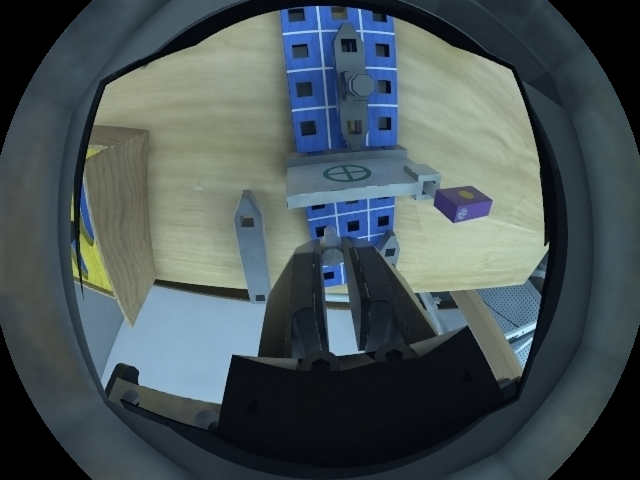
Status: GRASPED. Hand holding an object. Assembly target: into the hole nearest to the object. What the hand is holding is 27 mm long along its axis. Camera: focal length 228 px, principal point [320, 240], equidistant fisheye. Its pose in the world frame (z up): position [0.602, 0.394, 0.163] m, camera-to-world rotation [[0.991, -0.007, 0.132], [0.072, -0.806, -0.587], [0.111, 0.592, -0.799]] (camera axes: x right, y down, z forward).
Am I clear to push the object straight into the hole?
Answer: Not yet. Swing the object's rear end 5° right and 7° away from the camera, pivoting on its leading end. Move the object 3.4 mm left and 2.2 mm toward the camera. Then slide it straight in.
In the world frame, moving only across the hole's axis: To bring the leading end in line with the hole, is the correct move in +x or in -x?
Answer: -x
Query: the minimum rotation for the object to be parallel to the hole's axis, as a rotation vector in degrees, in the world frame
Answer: [5, 6, 0]
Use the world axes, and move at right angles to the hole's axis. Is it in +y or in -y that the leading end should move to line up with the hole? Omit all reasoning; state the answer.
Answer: +y
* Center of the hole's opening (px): [317, 203]
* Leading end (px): [329, 228]
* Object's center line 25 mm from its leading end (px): [332, 255]
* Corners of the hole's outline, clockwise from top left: [310, 199], [323, 196], [324, 207], [312, 209]
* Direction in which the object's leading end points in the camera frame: [-0.01, -0.51, 0.86]
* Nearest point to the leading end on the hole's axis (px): [322, 226]
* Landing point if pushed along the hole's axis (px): [323, 205]
